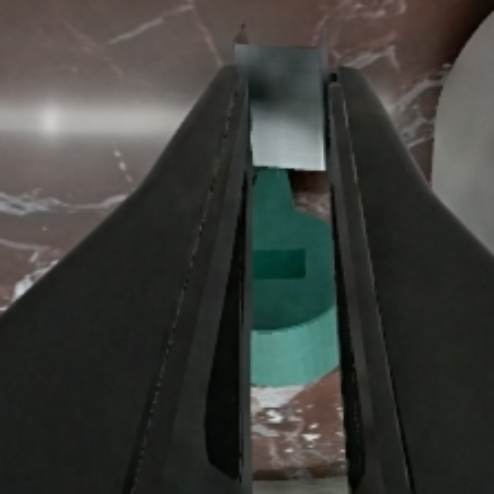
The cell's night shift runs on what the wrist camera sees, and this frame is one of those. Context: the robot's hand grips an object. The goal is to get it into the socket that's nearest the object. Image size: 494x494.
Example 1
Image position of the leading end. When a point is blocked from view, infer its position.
(290, 155)

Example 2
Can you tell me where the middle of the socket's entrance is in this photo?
(268, 264)

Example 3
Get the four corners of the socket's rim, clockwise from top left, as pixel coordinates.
(232, 250), (304, 248), (305, 278), (230, 279)

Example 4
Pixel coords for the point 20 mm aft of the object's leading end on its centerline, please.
(281, 54)

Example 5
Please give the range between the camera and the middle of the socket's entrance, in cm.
13.1 cm

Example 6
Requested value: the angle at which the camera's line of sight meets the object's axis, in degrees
49 degrees

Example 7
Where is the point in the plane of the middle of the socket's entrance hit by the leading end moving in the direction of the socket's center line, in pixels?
(305, 280)

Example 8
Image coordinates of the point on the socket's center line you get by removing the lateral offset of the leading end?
(247, 140)

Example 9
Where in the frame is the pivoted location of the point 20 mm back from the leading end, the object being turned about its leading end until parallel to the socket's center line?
(280, 54)

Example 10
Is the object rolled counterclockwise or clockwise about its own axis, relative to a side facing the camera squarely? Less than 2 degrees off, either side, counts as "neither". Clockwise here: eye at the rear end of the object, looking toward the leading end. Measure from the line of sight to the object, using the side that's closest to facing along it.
clockwise

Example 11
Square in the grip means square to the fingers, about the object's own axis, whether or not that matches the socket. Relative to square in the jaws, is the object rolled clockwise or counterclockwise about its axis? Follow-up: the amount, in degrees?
clockwise, 10 degrees

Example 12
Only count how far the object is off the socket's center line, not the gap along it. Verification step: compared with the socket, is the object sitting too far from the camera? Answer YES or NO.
NO

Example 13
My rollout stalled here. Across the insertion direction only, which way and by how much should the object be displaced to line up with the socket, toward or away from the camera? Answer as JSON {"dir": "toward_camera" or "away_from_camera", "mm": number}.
{"dir": "away_from_camera", "mm": 5.4}

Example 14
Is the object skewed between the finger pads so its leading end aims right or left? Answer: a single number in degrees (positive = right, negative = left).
2

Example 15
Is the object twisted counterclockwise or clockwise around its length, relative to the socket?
clockwise

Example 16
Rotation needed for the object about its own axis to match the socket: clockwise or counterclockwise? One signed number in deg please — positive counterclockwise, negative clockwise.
10
